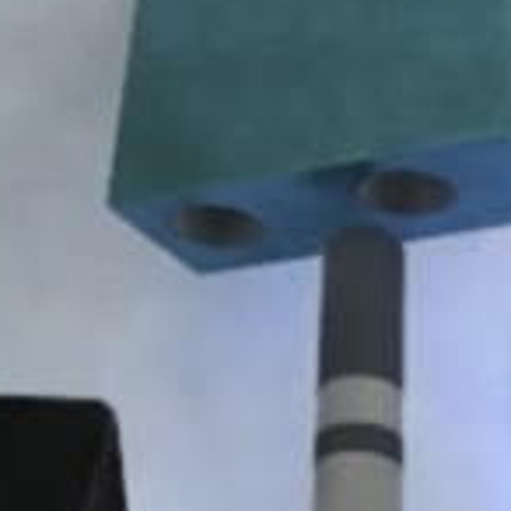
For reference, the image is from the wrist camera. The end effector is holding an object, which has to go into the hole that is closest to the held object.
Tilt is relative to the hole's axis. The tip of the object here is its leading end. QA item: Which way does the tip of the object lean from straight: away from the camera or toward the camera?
The tip leans 8° away from the camera.
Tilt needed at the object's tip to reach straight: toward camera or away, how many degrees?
Toward, 8°
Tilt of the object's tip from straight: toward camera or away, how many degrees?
Away, 8°
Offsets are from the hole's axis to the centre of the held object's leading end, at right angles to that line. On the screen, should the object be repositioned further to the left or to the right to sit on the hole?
It should be repositioned further to the right.
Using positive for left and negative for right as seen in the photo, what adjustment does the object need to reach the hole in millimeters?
-4.6 mm
